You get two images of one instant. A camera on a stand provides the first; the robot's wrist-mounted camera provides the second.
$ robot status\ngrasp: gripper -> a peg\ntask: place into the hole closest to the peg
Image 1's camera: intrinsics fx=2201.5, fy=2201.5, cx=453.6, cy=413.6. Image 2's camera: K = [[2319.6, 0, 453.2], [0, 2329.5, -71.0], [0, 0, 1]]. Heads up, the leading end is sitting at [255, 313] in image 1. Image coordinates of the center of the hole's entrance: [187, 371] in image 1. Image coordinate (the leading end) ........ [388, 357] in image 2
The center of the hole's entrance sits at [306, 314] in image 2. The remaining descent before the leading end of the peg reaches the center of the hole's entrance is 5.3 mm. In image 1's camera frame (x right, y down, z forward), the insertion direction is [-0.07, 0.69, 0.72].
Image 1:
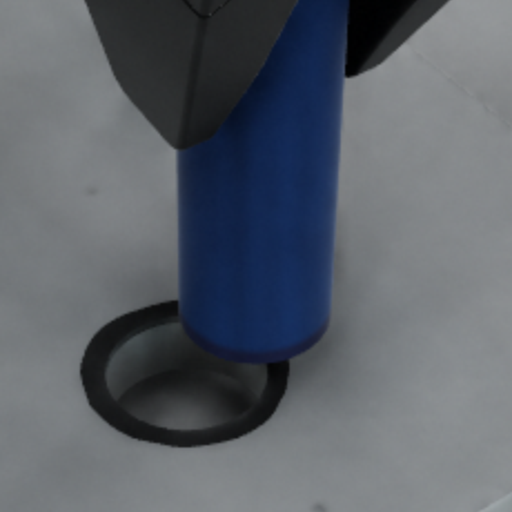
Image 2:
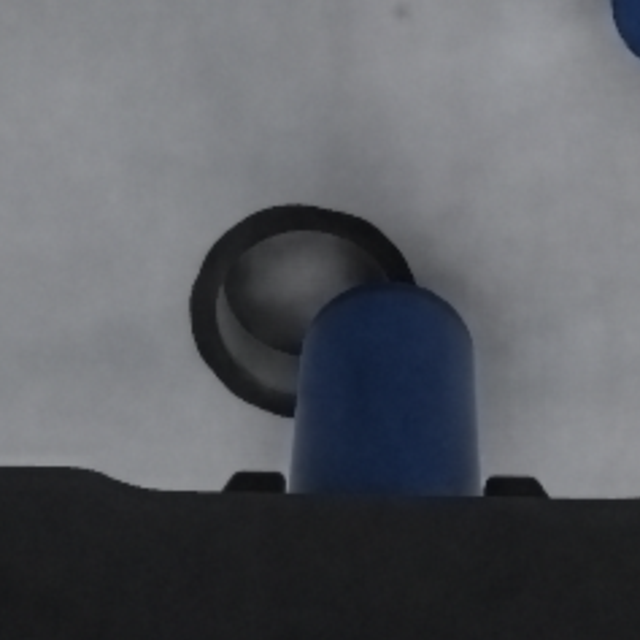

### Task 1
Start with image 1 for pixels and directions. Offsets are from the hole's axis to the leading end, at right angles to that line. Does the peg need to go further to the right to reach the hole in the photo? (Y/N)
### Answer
N
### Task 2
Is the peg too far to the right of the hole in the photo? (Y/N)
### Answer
Y
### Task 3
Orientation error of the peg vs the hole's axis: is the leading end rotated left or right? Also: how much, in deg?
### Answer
0°
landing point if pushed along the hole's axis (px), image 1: [254, 349]
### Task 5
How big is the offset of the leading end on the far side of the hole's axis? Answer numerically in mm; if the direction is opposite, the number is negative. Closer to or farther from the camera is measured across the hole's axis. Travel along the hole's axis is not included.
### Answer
3.3
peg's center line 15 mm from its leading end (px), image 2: [386, 440]
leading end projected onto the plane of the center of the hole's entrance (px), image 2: [388, 331]
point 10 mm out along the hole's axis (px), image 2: [301, 363]
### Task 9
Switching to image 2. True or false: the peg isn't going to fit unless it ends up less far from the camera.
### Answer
True
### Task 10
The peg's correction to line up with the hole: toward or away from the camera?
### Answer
Toward
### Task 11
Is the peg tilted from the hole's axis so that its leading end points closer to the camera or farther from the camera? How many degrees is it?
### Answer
1° closer
